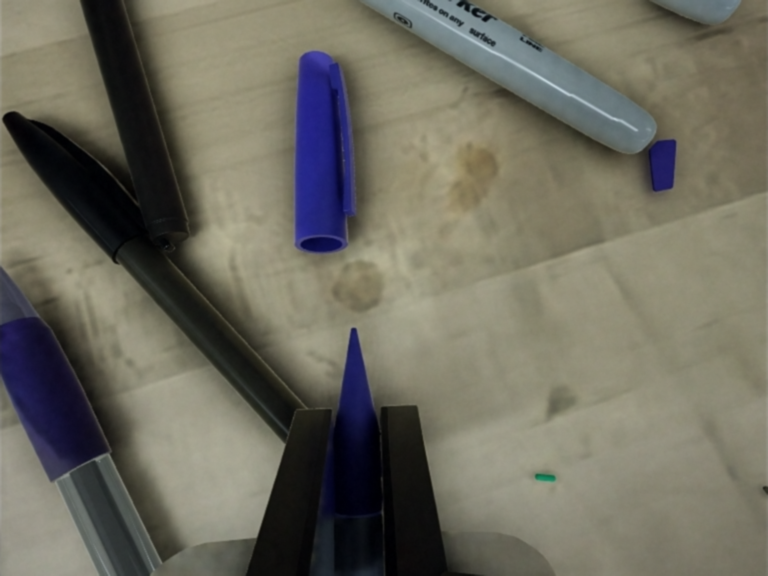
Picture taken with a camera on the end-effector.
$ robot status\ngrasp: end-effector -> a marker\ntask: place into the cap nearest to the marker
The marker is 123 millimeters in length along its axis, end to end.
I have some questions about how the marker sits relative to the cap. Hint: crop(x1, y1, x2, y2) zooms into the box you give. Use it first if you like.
crop(150, 170, 480, 500)
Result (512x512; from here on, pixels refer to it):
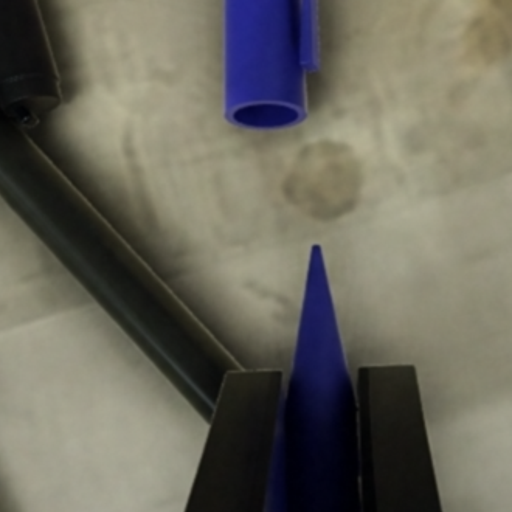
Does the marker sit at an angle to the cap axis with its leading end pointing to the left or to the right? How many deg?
right, 1 degree
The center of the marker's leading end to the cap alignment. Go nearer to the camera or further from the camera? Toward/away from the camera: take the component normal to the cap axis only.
further
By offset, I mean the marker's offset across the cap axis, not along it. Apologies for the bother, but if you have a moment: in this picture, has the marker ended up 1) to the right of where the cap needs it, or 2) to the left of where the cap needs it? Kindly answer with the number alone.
1
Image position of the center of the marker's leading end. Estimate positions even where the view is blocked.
[316, 244]
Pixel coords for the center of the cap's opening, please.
[266, 115]
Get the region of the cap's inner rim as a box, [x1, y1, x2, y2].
[232, 103, 298, 126]
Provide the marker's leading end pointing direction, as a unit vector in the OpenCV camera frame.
[-0.05, -0.97, 0.25]
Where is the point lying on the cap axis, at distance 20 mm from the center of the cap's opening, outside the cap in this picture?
[269, 254]
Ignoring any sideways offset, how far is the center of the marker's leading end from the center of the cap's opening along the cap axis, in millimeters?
20.7 mm
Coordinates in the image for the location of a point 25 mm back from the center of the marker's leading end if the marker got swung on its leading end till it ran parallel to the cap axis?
[325, 460]
